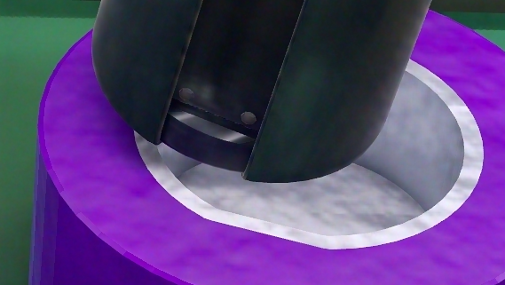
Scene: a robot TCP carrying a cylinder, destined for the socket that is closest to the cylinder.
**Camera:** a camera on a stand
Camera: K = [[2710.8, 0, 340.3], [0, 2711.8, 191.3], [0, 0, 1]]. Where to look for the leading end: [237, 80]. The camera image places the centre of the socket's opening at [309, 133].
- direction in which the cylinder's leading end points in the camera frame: [-0.27, 0.70, 0.66]
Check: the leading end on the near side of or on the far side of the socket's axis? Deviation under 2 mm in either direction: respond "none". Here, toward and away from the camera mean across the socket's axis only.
far side
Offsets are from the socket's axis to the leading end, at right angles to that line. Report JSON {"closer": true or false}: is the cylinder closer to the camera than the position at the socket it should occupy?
{"closer": false}
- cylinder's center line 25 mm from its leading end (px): [262, 6]
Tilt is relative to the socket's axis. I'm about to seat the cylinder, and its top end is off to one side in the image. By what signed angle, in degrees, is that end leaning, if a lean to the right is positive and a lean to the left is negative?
9°
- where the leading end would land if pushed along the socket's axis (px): [234, 111]
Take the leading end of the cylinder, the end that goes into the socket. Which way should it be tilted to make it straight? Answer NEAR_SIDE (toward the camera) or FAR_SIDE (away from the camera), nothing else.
NEAR_SIDE
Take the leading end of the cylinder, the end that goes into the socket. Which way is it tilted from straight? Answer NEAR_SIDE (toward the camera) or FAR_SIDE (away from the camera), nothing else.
FAR_SIDE
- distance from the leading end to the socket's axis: 20.3 mm
